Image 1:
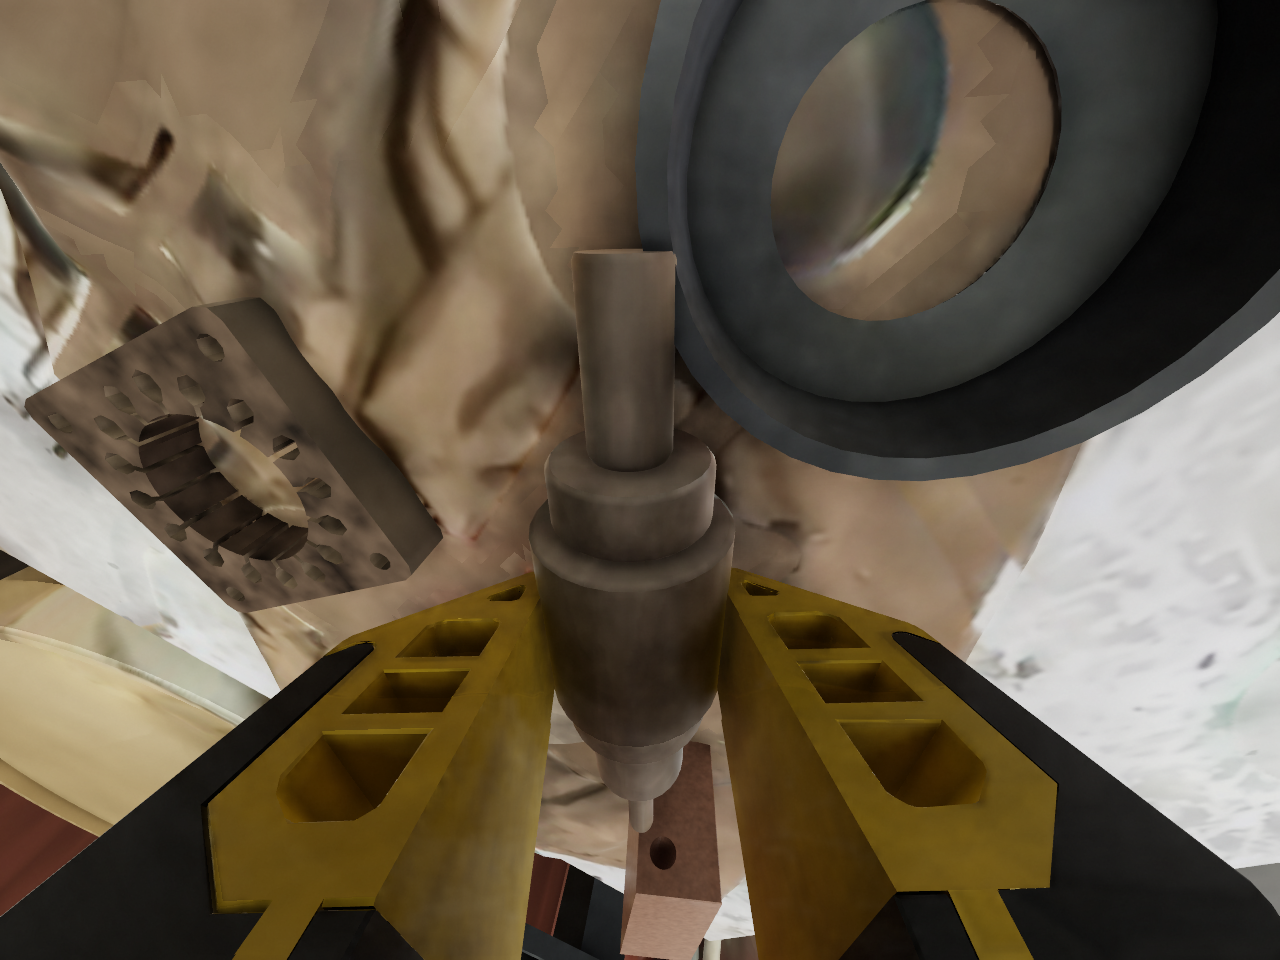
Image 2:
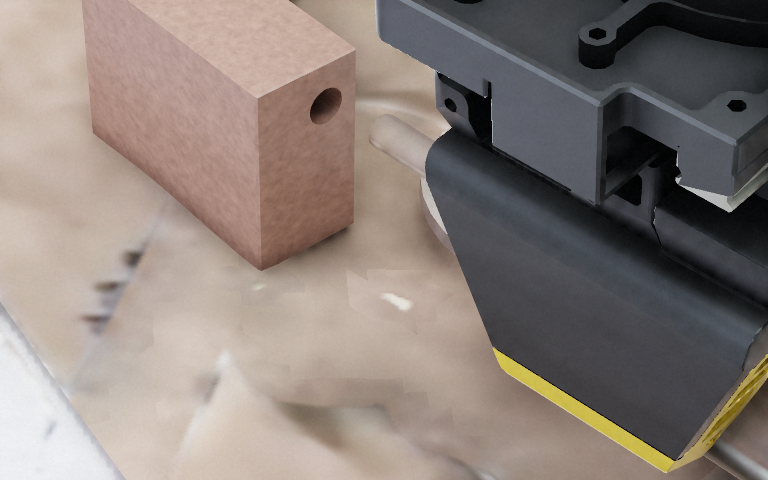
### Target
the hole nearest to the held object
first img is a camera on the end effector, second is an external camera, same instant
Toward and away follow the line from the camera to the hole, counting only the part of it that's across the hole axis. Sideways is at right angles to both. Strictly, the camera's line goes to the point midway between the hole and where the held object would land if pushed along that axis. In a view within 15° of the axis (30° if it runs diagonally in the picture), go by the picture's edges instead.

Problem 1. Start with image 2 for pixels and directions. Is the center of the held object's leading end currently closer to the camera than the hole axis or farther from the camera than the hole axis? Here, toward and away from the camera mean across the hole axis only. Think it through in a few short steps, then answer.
Image 2: leading end at [380, 129], hole at [325, 106]
Image 1: leading end at [641, 819], hole at [663, 852]
Let g be the gap along the axis, d the offset away from image 2's camera, and s the offset downward in image 2
s ≈ -2.6 mm
In image 2 it looks 10.7 mm out along the axis: 0.79 g + 0.61 d = 10.7
In image 1 it looks -8.4 mm across the axis (right is positive): -0.86 d + 0.51 s = -8.4
Solving: g = 7.2 mm, d = 8.2 mm
Final answer: Farther

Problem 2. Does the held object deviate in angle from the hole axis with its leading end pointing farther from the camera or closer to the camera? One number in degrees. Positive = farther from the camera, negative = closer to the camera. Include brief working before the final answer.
If it were straight, the held object would be seen about 54° from end-on
It's seen about 60° from end-on
Its rear end leans 60 - 54 = 6° farther from the camera, so its leading end points closer to the camera
Final answer: -6
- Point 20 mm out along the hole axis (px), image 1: [672, 821]
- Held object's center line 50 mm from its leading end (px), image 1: [638, 711]
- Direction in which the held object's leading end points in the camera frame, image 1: [0.02, 0.87, 0.49]
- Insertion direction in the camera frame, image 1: [-0.10, 0.84, 0.53]
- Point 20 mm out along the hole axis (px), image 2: [396, 158]
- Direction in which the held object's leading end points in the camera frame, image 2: [-0.74, -0.48, 0.47]
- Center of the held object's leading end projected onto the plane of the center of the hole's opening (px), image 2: [355, 110]
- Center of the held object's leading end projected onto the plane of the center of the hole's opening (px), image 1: [638, 830]

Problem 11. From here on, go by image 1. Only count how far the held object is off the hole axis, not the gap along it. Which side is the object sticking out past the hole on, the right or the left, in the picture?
left

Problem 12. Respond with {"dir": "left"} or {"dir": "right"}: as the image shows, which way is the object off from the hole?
{"dir": "left"}
